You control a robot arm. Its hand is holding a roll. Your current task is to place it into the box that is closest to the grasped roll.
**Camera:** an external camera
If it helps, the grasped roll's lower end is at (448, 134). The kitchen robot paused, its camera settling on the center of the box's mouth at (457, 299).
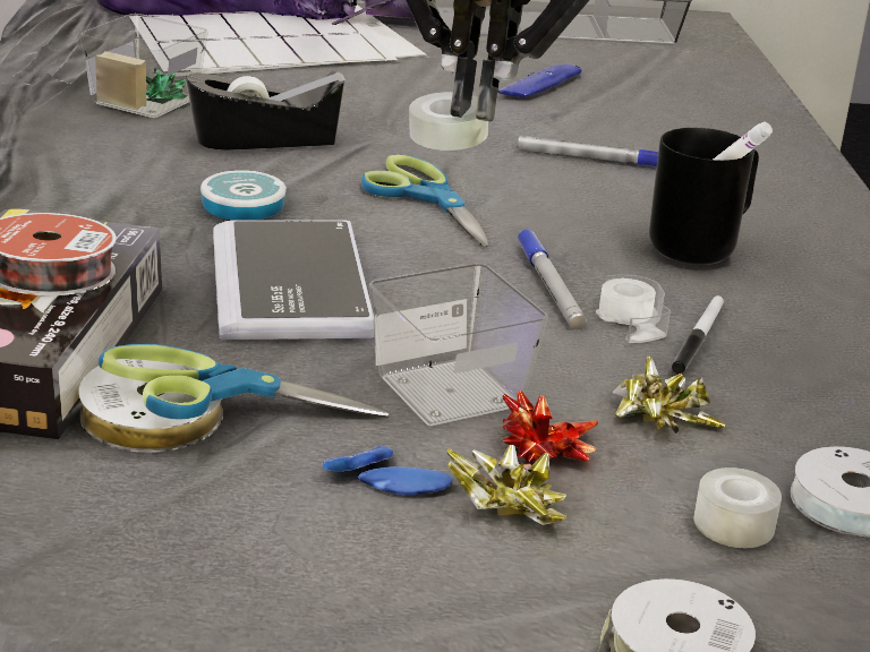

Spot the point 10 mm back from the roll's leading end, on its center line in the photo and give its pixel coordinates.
(448, 120)
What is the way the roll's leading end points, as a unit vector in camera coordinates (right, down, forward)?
[0.01, 0.85, 0.52]
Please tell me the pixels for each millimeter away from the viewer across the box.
0.6
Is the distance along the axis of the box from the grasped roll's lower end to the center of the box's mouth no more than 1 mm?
No
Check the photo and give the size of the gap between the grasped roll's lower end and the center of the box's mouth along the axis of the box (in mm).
128
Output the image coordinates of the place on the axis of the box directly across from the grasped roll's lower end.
(471, 130)
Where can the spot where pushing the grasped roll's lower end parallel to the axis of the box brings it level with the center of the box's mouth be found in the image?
(436, 303)
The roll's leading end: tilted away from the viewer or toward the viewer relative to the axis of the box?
Away
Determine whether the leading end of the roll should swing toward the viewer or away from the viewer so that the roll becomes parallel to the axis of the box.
Toward
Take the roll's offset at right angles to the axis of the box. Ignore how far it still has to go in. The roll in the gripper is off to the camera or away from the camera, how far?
To the camera, 10 mm.
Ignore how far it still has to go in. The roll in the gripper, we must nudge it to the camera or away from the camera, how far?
Away from the camera, 10 mm.
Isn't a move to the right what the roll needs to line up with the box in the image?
Yes
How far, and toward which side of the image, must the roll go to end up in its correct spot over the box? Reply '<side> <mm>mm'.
right 15mm
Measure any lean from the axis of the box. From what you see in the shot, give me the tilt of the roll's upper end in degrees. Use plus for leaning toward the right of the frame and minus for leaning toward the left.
-4°
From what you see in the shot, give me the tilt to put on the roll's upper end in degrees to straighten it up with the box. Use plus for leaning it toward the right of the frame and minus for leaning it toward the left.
4°
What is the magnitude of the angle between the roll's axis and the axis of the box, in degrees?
6
